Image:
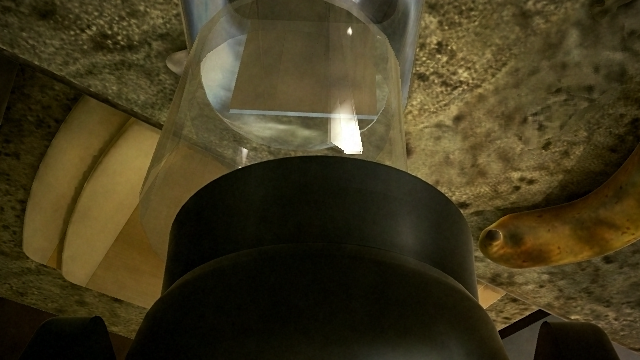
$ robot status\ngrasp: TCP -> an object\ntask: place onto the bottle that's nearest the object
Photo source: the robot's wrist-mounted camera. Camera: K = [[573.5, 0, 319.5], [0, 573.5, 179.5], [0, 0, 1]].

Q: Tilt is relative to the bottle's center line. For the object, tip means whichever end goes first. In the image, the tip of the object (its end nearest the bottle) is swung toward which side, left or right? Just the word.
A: left
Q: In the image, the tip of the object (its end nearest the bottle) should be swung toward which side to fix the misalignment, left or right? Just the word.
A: right
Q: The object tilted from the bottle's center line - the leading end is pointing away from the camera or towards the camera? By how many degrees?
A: towards, 1.0 degrees
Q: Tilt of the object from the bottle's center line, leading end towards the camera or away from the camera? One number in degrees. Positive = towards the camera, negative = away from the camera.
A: 1.0
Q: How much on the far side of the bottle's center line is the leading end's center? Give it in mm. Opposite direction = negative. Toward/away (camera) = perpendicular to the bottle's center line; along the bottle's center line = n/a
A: 1
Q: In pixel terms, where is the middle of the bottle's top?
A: (274, 239)
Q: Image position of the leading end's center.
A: (320, 259)
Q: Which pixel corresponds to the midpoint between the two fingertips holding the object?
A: (318, 353)
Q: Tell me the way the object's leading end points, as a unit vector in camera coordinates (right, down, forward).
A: [0.02, -0.74, 0.67]
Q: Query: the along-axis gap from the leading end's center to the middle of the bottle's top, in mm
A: 2 mm
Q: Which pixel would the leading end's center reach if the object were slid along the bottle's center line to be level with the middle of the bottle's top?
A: (321, 247)
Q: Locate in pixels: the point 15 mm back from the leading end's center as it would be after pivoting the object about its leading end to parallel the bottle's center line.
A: (315, 345)
